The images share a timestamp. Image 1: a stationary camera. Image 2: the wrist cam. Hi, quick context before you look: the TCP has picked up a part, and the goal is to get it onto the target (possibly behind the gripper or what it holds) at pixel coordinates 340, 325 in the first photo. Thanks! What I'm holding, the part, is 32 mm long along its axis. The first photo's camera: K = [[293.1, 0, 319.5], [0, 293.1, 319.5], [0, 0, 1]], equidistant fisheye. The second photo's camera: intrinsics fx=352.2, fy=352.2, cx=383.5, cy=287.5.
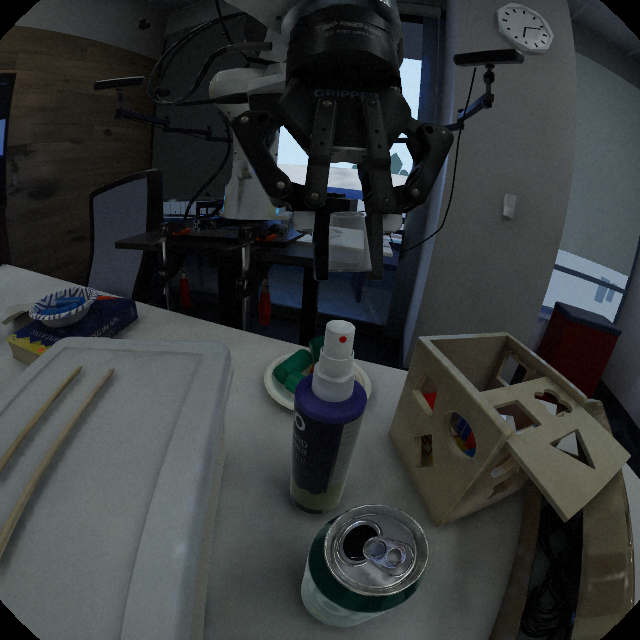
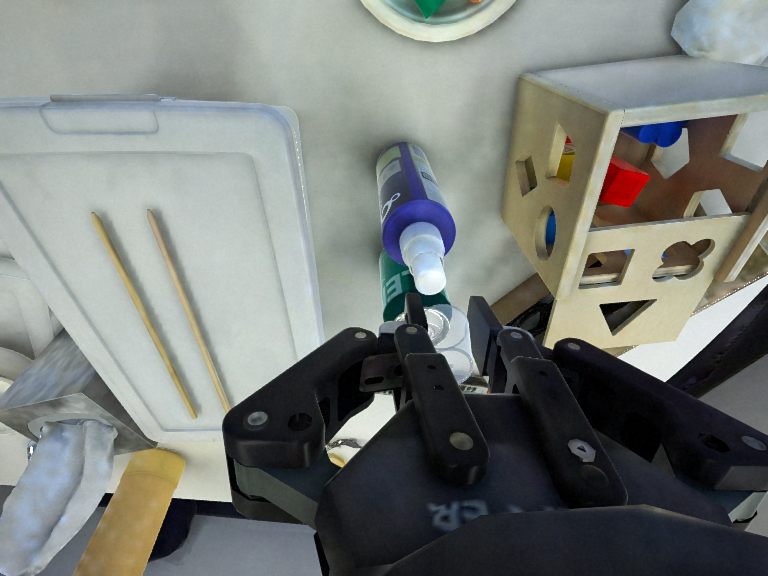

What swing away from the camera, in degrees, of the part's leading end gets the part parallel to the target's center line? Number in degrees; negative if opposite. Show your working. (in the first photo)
If it were straight, the part would be seen about 75° from end-on
It's seen about 87° from end-on
Its back end leans 87 - 75 = 12° away from the camera, so its leading end points towards the camera
Answer: 12
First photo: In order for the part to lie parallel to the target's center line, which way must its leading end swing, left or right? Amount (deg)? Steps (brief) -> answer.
Leading end at [348, 270]
30 mm back along its center line: [347, 216]
If it were straight, that would be at [355, 216]
The difference has a component of 8.1 px left
At about 1.86 px/mm, that's 8.1 / 1.86 = 4.4 mm
Its back end leans asin(4.4 / 30) = 8° that way, so its leading end points right
Answer: 8 degrees left
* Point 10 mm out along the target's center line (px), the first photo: [343, 310]
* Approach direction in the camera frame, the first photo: [-0.09, 0.90, 0.43]
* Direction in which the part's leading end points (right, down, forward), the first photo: [0.03, 0.98, 0.22]
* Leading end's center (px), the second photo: [441, 327]
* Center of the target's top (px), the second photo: [431, 283]
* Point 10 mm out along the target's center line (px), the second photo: [433, 294]
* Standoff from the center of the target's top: 34.4 mm
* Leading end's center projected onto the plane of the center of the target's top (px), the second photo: [430, 284]
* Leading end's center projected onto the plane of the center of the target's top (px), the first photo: [341, 326]
